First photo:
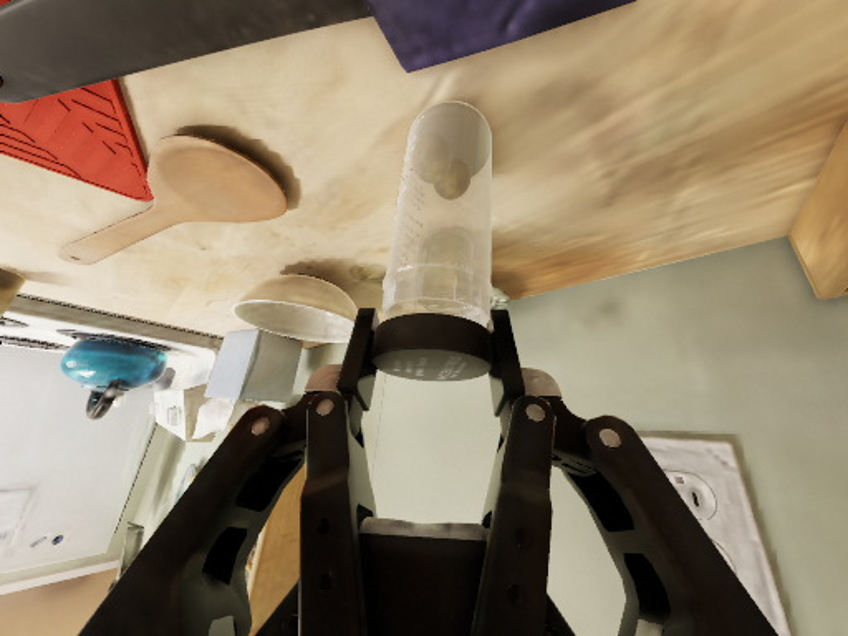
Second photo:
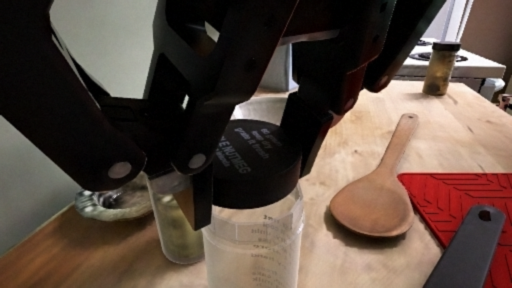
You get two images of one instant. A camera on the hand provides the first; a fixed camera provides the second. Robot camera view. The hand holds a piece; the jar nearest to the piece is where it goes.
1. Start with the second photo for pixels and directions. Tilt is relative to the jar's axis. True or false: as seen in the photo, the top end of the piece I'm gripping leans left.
False
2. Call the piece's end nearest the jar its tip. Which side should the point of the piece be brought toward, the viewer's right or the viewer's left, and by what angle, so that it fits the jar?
The viewer's right, 2°
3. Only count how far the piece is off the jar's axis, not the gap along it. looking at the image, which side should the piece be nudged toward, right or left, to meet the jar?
right
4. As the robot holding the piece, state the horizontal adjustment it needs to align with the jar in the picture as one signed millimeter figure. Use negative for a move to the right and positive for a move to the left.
-3.8 mm
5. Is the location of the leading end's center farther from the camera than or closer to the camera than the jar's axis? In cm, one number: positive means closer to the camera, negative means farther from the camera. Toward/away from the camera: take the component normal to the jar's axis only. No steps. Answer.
-0.74
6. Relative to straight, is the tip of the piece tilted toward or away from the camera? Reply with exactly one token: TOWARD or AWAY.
AWAY
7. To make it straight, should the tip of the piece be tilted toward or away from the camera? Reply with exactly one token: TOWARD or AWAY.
TOWARD
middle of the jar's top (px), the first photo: [434, 319]
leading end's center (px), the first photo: [432, 338]
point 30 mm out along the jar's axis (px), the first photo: [430, 394]
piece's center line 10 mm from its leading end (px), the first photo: [431, 360]
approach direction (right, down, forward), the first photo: [0.07, -0.94, 0.34]
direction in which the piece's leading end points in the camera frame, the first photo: [0.06, -0.90, 0.43]
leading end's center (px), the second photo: [242, 169]
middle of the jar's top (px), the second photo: [251, 189]
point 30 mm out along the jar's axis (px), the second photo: [249, 125]
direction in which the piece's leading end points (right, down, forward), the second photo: [-0.02, 0.86, 0.52]
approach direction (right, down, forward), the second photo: [0.02, 0.90, 0.44]
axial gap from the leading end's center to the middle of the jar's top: 0.57 cm
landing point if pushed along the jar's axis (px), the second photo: [242, 180]
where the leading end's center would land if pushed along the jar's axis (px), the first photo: [433, 326]
